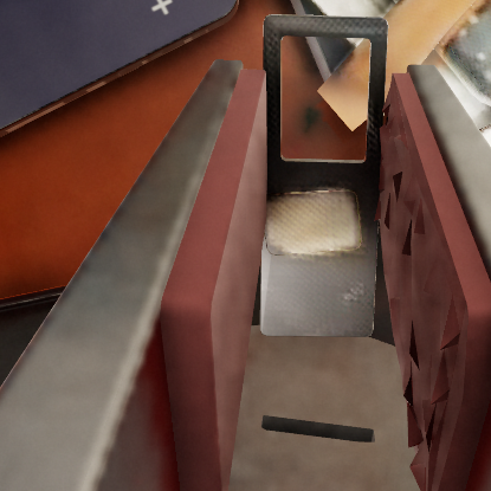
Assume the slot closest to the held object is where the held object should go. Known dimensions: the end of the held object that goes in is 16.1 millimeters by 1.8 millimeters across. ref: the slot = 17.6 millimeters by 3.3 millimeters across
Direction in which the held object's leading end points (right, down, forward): [-0.01, 0.98, 0.22]

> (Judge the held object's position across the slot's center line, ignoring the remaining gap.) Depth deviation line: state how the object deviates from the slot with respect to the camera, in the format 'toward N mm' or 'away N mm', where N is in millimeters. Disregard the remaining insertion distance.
toward 3.7 mm

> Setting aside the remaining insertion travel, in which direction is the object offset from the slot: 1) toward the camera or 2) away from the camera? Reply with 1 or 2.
1
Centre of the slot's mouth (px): (318, 429)
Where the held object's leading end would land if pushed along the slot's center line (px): (301, 443)
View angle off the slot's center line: 53°
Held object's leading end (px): (316, 335)

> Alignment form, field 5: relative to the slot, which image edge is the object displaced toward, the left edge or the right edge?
Left edge
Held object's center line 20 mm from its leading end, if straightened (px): (334, 203)
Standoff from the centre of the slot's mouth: 17.8 mm

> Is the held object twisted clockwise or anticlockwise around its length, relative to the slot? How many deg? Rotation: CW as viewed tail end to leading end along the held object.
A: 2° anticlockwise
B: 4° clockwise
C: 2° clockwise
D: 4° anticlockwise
C
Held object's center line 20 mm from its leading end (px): (319, 202)
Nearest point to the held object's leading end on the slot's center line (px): (333, 325)
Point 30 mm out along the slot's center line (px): (344, 249)

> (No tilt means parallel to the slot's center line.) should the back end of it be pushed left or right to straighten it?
right

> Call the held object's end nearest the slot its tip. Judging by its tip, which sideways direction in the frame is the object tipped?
Right
